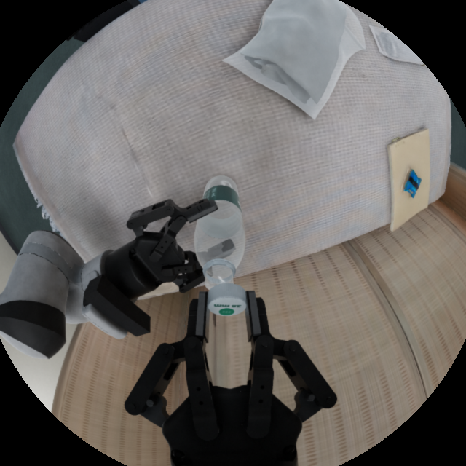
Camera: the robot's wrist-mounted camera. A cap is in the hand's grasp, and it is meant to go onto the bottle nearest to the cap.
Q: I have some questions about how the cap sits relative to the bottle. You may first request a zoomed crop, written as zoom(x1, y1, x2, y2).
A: zoom(180, 230, 280, 330)
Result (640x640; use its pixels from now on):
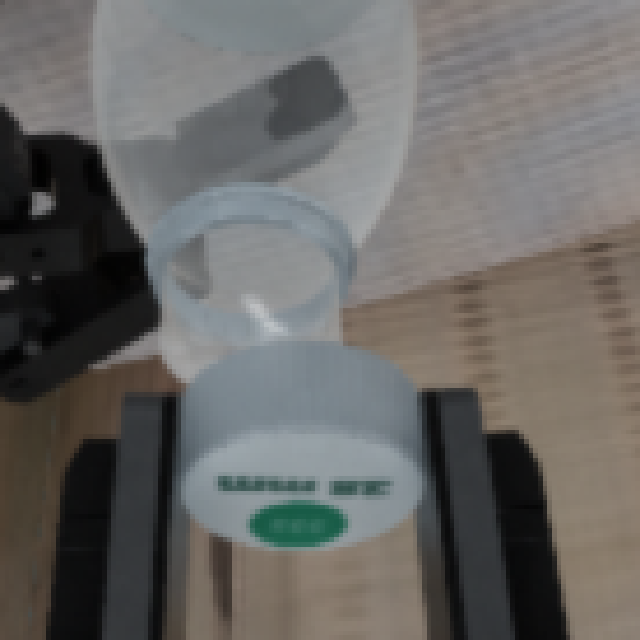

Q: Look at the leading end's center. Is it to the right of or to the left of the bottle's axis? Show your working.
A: Leading end at (300, 411), bottle at (250, 348)
Gap along the axis ≈ 15.4 mm
Pushed straight on, it lands at (297, 320)
Its miss has a component of 47.5 px to the right
Scale that way ≈ 7.14 px/mm
Offset = 47.5 / 7.14 = 6.7 mm
Answer: right

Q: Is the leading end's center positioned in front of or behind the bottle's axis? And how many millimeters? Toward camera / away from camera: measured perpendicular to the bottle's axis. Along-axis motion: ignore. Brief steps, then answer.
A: Leading end at (300, 411), bottle at (250, 348)
Gap along the axis ≈ 15.4 mm
Pushed straight on, it lands at (297, 320)
Its miss has a component of 28.8 px toward the viewer
Scale that way ≈ 4.44 px/mm
Offset = 28.8 / 4.44 = 6.5 mm
Answer: in front, 6.5 mm
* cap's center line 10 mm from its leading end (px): (302, 477)
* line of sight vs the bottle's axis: 52 degrees
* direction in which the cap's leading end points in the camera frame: [-0.05, -0.58, 0.81]
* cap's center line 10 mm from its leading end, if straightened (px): (301, 476)
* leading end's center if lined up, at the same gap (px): (249, 438)
